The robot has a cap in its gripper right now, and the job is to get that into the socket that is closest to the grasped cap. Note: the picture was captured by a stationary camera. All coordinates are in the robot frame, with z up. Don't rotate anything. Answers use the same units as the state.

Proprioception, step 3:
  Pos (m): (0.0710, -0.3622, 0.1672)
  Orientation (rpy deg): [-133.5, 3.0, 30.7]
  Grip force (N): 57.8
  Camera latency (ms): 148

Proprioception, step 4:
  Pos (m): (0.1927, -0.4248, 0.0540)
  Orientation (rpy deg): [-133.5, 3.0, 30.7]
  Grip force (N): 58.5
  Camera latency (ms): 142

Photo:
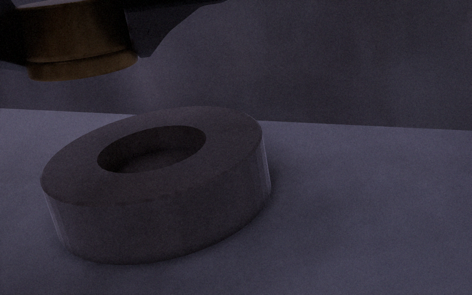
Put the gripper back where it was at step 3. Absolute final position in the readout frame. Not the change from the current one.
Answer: (0.0710, -0.3622, 0.1672)
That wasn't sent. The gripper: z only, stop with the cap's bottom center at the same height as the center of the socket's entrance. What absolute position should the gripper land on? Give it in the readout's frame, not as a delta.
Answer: (0.1927, -0.4248, 0.0236)
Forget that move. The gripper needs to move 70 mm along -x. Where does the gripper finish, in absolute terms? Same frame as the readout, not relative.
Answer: (0.1227, -0.4248, 0.0540)
